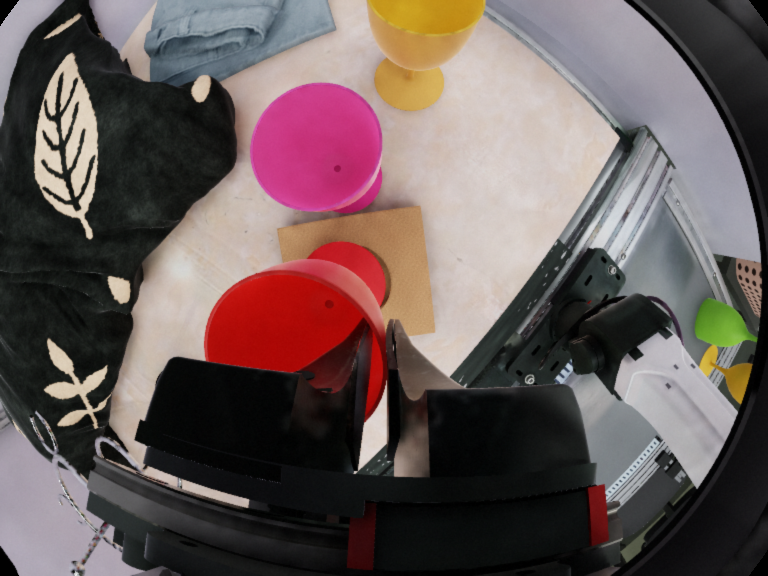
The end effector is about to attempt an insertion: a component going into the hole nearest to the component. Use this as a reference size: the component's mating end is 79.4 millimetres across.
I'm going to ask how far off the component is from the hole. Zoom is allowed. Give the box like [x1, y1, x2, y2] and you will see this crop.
[180, 180, 440, 440]
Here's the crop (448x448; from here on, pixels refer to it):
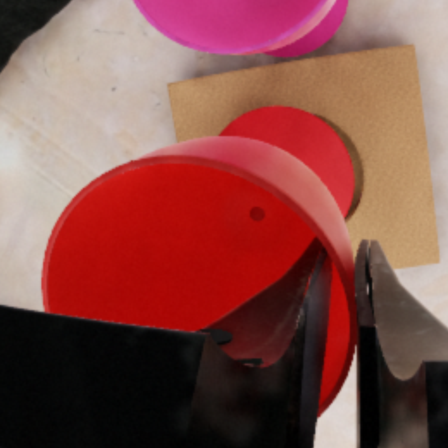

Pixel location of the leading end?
(278, 181)

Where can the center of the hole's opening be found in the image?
(295, 179)

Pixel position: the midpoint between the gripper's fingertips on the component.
(346, 232)

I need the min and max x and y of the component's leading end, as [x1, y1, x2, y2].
[205, 105, 354, 253]

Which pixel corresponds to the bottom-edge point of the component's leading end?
(280, 253)

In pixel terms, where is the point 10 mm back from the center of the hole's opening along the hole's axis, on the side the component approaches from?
(293, 182)

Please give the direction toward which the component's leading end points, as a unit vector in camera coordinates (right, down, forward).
[0.01, -0.22, 0.98]

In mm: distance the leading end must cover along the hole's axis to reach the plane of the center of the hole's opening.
Can't tell exactly from nearly end-on: probably 37 to 71 mm. A side view would help.

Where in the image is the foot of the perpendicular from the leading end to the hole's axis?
(287, 194)

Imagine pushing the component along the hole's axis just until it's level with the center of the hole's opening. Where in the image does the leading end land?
(287, 167)

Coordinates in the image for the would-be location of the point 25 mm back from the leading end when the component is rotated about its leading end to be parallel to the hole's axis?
(271, 192)

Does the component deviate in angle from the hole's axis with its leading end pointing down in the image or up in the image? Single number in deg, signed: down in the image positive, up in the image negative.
-0.1

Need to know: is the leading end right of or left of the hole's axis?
left

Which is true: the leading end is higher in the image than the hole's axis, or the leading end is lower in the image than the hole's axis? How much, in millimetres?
7.3 mm higher
